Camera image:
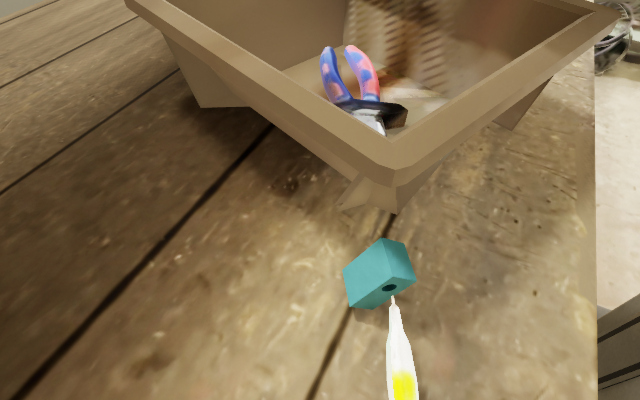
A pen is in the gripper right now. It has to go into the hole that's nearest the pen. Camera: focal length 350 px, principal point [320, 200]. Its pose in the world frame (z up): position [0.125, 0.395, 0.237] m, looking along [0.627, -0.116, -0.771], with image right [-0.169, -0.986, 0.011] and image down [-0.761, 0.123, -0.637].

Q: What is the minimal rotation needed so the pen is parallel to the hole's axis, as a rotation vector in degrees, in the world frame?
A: [0, 1, 9]
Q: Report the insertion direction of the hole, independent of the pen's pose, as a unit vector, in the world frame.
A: [1.00, -0.03, 0.00]
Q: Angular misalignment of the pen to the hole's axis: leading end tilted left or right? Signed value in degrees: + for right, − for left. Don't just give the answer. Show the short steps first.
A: Leading end at [392, 295]
50 mm back along its center line: [402, 387]
If it were straight, that would be at [418, 385]
The difference has a component of 15.5 px left
At about 1.93 px/mm, that's 15.5 / 1.93 = 8.0 mm
Its back end leans asin(8.0 / 50) = 9° that way, so its leading end points right
=> 9
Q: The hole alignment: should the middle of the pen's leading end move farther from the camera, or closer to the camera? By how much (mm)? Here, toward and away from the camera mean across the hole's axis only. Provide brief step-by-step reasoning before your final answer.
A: Leading end at [392, 295], hole at [389, 287]
Gap along the axis ≈ 6.4 mm
Pushed straight in, it lands at [389, 286]
Its miss has a component of 1.5 px closer to the camera
Scale that way ≈ 0.65 px/mm
Offset = 1.5 / 0.65 = 2.3 mm
=> 2.3 mm farther
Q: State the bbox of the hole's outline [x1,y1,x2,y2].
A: [381, 284, 396, 291]
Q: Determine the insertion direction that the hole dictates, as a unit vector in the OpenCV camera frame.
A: [-0.14, -0.76, 0.63]
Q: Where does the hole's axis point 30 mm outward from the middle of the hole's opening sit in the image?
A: [403, 336]
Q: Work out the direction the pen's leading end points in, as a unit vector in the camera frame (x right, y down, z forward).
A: [0.02, -0.78, 0.62]
